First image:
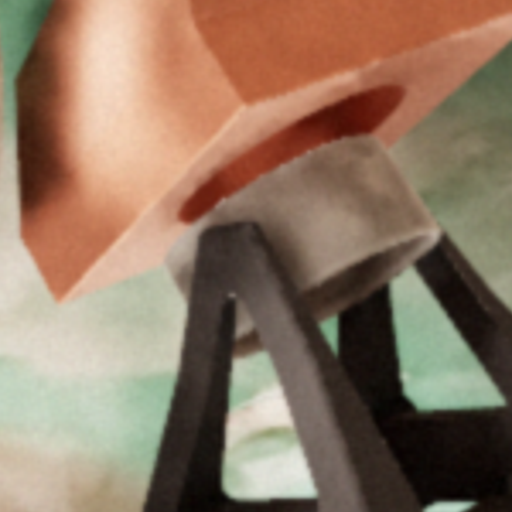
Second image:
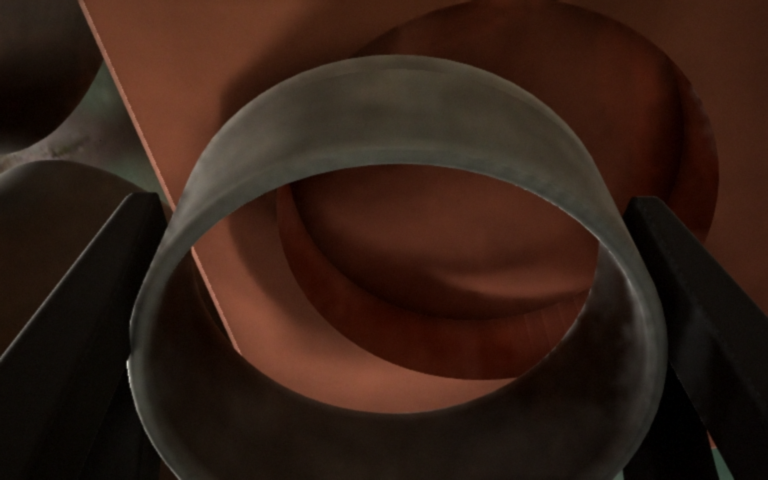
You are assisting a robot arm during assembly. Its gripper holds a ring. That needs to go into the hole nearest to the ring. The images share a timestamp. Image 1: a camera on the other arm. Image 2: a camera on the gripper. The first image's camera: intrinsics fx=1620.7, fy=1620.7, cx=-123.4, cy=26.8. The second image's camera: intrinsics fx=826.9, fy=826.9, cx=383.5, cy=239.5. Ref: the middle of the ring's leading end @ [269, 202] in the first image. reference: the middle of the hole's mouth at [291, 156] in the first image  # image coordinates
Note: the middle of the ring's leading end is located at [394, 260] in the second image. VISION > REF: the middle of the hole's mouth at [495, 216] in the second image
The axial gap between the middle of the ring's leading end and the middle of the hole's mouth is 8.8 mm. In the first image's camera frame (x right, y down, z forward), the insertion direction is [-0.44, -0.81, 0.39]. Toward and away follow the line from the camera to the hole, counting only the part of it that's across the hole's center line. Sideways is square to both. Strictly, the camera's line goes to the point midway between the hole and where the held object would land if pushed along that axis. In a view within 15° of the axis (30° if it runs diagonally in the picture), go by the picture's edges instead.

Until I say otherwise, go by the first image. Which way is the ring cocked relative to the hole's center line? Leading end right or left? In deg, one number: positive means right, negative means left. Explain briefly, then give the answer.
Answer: Leading end at [269, 202]
20 mm back along its center line: [316, 275]
If it were straight, that would be at [316, 276]
The difference has a component of 1.2 px right
At about 4.42 px/mm, that's 1.2 / 4.42 = 0.3 mm
Its tail end leans asin(0.3 / 20) = 1° that way, so its leading end points left
Answer: -1

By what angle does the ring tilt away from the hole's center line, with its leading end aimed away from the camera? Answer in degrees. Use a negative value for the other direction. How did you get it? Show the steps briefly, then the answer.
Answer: If it were straight, the ring would be seen about 79° from end-on
It's seen about 78° from end-on
Its tail end leans 79 - 78 = 1° closer to the camera, so its leading end points farther from the camera
Answer: 1

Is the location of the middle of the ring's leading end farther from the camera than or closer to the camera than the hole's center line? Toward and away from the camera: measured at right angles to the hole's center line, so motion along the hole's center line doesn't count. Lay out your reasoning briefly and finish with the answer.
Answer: The first image: leading end at [269, 202], hole at [291, 156]
The second image: leading end at [394, 260], hole at [495, 216]
Let g be the gap along the axis, d the offset away from the first image's camera, and s the offset to the right in the first image
s ≈ -9.9 mm
In the first image it looks 6.5 mm out along the axis: 0.98 g + 0.2 d = 6.5
In the second image it looks -14.4 mm across the axis (right is positive): 0.62 d + 0.78 s = -14.4
Solving: g = 8.8 mm, d = -10.8 mm
Answer: Closer

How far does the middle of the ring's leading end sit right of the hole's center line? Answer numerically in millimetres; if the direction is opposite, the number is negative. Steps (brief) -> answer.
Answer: Leading end at [269, 202], hole at [291, 156]
Gap along the axis ≈ 8.8 mm
Pushed straight in, it lands at [250, 170]
Its miss has a component of 42.1 px left
Scale that way ≈ 4.25 px/mm
Offset = 42.1 / 4.25 = 9.9 mm
Answer: -9.9

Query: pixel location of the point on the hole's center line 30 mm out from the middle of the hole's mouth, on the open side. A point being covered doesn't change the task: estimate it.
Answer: [359, 265]

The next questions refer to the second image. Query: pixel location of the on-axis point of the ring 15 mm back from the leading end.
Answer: [396, 329]

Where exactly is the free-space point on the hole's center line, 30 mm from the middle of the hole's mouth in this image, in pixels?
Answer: [527, 355]

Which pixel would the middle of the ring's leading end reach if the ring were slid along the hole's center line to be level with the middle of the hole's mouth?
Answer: [393, 226]
